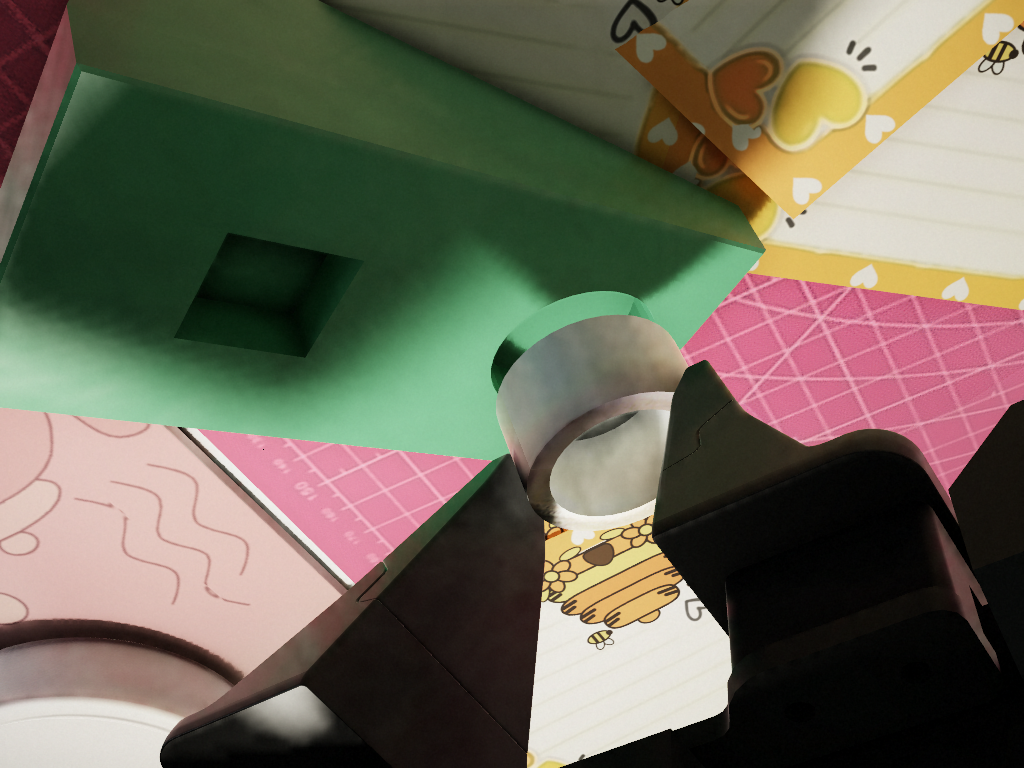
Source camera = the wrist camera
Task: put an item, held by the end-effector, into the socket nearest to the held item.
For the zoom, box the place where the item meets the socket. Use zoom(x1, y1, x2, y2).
zoom(300, 90, 750, 540)
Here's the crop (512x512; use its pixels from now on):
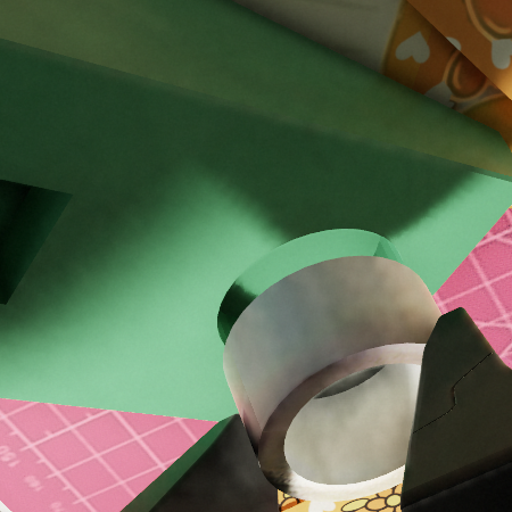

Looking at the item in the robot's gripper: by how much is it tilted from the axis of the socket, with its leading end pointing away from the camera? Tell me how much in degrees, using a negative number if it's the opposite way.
5

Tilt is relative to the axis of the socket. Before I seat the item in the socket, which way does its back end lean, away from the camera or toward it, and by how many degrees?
Toward the camera, by 5 degrees.

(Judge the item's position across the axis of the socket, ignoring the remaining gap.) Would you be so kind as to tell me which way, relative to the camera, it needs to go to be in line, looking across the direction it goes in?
Away from the camera

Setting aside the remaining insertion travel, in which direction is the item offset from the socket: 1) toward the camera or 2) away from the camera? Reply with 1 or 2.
1
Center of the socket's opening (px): (311, 299)
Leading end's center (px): (328, 338)
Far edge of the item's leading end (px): (356, 399)
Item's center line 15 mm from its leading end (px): (361, 408)
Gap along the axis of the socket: 23 mm
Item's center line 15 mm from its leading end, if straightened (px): (362, 413)
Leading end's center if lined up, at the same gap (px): (356, 397)
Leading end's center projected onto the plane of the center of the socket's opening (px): (282, 237)
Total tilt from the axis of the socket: 5°
